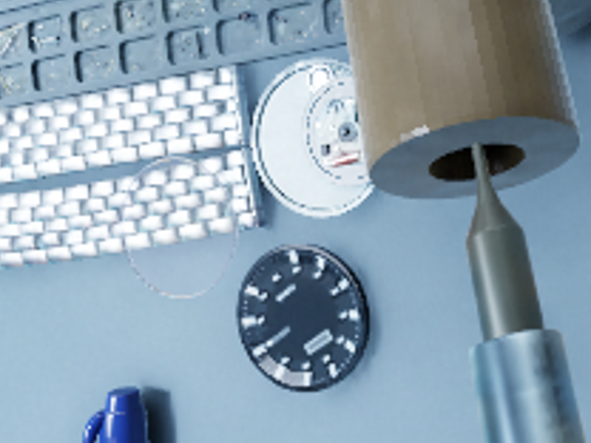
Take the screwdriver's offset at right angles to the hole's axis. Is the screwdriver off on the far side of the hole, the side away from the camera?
No

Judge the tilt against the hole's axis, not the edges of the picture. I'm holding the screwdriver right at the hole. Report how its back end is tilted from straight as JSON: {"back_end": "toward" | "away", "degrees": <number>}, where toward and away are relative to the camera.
{"back_end": "toward", "degrees": 5}

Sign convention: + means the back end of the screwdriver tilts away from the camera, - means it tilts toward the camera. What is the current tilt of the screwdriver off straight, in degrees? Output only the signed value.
-5
